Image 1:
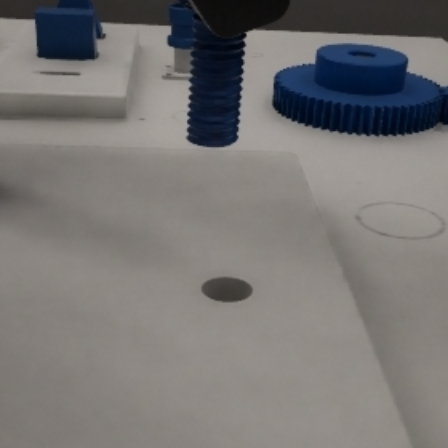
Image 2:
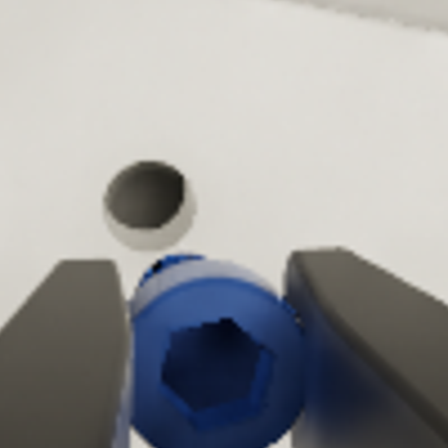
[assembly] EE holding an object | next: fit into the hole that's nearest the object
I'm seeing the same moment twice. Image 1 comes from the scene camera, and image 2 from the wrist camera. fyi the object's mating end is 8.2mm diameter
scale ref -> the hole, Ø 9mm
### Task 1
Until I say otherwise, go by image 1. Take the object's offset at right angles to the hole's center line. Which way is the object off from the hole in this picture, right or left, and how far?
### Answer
Left, 3.5 mm
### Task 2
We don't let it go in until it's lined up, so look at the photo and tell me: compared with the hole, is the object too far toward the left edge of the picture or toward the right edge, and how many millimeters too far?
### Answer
Toward the left edge, 3.5 mm
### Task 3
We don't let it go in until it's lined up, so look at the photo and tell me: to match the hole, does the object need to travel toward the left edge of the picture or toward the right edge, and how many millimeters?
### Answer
Toward the right edge, 3.5 mm
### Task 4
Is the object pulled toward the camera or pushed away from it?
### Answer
pulled
